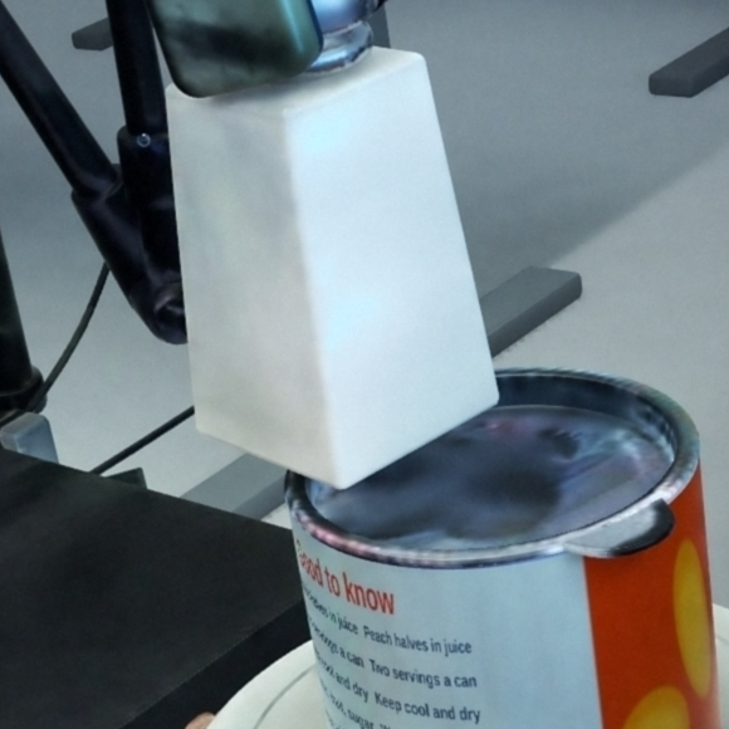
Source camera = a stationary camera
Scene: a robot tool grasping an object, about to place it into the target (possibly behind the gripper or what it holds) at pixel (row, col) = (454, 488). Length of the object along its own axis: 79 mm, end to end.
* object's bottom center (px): [347, 419]
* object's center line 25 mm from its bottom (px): [327, 274]
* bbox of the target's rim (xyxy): [305, 374, 675, 547]
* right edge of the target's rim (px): [674, 427]
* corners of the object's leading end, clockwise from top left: [193, 435], [352, 353], [504, 403], [342, 494]
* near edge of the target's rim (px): [507, 543]
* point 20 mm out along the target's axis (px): [472, 337]
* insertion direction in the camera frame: [0.16, 0.89, 0.43]
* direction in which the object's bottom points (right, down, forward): [0.14, 0.88, 0.44]
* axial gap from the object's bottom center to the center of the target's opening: 5.9 mm
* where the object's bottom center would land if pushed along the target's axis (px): [353, 452]

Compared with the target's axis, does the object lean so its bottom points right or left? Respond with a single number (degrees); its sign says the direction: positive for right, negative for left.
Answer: -1.4

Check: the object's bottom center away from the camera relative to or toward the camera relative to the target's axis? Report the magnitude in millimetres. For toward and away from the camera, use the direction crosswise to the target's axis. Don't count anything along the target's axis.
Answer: 7.7 mm away

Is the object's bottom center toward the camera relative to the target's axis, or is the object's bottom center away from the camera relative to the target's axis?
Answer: away
